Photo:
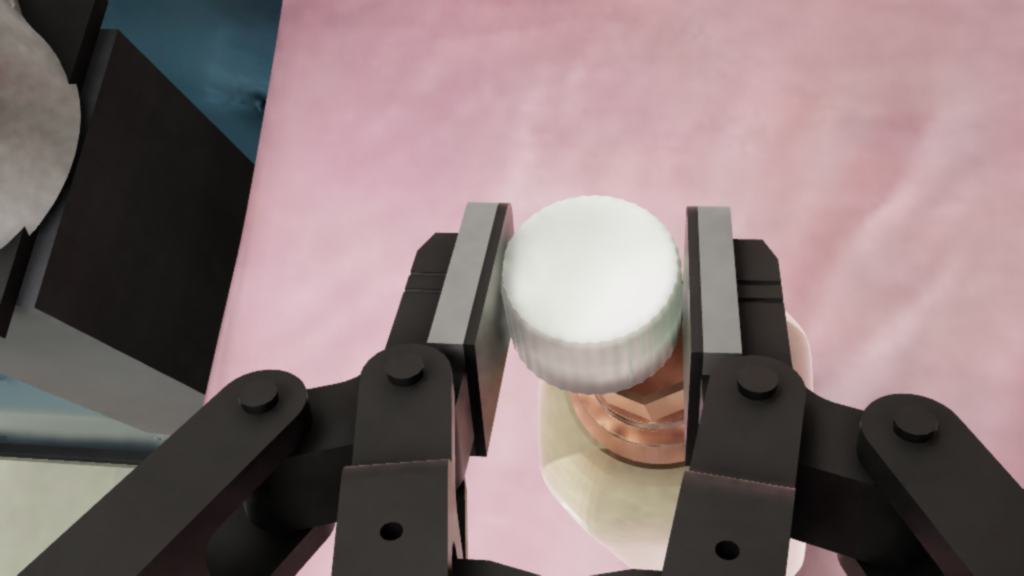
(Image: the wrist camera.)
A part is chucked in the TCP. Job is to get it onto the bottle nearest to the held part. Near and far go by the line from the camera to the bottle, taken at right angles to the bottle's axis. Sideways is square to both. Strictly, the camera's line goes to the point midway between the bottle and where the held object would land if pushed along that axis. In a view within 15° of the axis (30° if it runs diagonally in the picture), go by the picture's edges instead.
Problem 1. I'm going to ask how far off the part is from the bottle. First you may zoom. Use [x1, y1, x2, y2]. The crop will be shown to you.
[440, 110, 840, 510]
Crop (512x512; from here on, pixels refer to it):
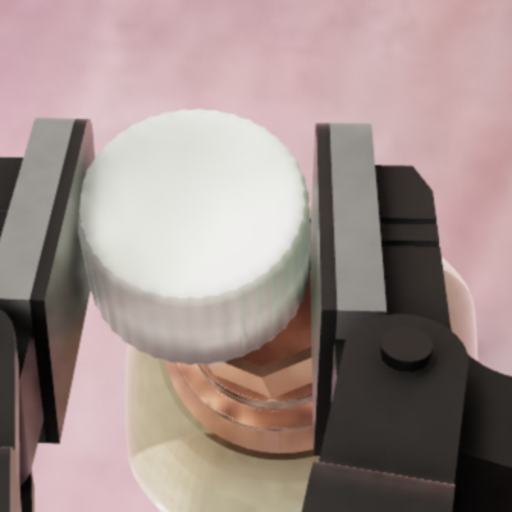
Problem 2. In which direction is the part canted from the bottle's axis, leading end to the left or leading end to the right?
Left
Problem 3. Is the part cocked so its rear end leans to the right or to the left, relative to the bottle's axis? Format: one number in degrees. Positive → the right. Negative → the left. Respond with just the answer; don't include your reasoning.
10
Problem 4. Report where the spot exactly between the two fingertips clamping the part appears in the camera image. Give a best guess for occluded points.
(199, 209)
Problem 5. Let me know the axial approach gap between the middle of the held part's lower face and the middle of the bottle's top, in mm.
10.9
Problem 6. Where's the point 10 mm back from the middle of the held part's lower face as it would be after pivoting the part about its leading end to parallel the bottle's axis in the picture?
(185, 241)
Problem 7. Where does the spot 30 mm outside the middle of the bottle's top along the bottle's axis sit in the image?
(232, 216)
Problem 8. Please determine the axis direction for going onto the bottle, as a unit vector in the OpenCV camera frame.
[0.23, 0.33, 0.92]
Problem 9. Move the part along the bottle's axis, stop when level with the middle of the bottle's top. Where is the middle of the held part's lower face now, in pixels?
(211, 291)
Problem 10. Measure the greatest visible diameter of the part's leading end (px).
222
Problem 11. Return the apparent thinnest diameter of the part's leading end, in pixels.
190
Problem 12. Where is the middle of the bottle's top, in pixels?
(262, 292)
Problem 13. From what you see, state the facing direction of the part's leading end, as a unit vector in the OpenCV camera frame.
[0.12, 0.53, 0.84]
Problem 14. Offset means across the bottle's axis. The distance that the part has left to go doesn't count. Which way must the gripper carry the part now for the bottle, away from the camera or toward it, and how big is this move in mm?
Toward the camera, 3.1 mm.
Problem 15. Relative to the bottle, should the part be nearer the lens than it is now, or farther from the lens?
Nearer
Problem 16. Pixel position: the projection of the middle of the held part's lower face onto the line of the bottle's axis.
(252, 267)
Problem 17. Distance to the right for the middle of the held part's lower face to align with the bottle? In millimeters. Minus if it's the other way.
6.3
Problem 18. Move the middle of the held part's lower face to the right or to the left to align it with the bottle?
Right
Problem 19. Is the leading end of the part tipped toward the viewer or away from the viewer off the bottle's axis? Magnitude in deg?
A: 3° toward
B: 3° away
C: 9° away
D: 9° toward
D
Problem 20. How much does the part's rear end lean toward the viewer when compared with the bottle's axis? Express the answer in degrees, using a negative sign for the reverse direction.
-9
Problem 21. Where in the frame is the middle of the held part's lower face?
(198, 266)
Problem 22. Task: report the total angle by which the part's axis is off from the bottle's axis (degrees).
13
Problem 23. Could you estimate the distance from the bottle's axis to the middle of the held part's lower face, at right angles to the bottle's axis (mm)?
7.0
